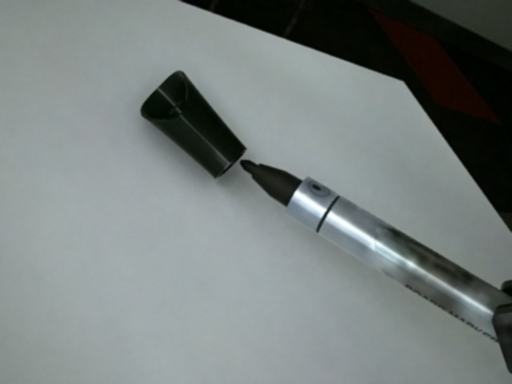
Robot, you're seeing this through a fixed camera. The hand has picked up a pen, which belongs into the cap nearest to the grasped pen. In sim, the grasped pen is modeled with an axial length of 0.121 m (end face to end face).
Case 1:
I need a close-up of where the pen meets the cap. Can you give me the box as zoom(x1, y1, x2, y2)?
zoom(190, 130, 300, 240)
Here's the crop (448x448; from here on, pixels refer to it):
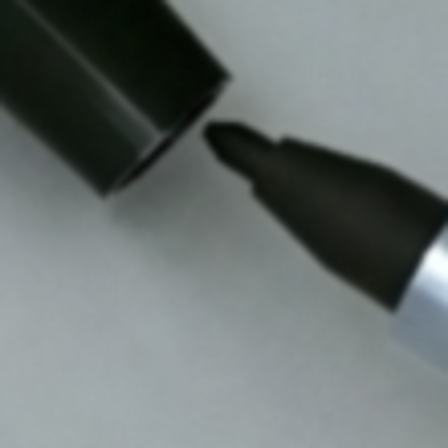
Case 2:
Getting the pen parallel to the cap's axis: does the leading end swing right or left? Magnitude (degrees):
14 deg right
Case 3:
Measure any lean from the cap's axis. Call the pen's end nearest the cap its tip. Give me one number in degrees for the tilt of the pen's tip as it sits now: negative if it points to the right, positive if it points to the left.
+14°
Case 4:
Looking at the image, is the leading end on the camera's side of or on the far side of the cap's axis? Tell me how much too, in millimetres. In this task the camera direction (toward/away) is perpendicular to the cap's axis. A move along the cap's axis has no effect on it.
Can't tell exactly from this view: somewhere between 5.0 mm to the camera's side and 15.0 mm to the far side. A closer look or another angle would help.
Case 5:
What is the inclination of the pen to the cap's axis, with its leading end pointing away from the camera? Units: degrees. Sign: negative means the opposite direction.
11
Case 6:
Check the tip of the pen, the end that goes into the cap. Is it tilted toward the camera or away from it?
Away from it
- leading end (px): [204, 126]
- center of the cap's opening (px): [168, 139]
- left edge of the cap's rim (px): [111, 194]
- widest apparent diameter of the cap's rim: 157 px
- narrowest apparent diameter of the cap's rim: 12 px
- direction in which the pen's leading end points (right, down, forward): [-0.84, -0.51, 0.20]
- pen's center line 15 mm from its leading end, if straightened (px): [324, 250]
